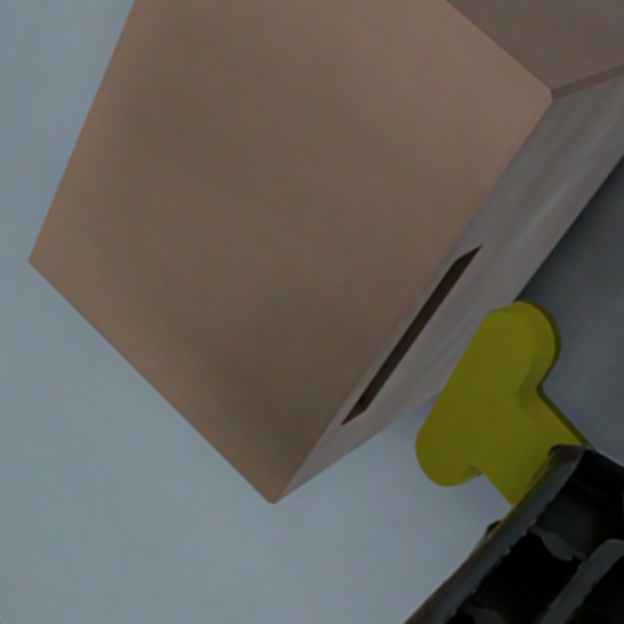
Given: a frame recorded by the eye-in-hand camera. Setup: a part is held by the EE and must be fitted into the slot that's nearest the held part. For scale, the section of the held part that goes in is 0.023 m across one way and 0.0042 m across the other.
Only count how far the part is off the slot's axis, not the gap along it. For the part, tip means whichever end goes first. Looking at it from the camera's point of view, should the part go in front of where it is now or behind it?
front

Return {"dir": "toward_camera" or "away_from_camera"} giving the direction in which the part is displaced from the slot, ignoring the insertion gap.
{"dir": "away_from_camera"}

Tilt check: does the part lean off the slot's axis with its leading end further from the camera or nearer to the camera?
further

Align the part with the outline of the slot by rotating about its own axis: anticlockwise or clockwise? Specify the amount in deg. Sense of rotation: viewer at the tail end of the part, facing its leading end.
clockwise, 7.1°

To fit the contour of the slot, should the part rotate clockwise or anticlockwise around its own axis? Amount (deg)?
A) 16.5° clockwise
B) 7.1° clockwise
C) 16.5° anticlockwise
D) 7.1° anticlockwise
B

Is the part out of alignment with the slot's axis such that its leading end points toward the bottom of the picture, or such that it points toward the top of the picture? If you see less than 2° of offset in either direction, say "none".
up

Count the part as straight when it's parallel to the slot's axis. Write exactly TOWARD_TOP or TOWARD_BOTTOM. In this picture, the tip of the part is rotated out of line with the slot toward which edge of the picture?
TOWARD_TOP

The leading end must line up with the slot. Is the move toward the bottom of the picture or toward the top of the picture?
down

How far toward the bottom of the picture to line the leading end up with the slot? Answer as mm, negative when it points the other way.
+1
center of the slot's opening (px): [407, 340]
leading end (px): [458, 370]
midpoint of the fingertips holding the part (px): [585, 525]
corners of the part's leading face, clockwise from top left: [490, 299], [520, 289], [431, 431], [403, 443]
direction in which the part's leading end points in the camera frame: [-0.60, -0.71, 0.36]
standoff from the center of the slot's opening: 5 mm
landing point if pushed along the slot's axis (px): [418, 333]
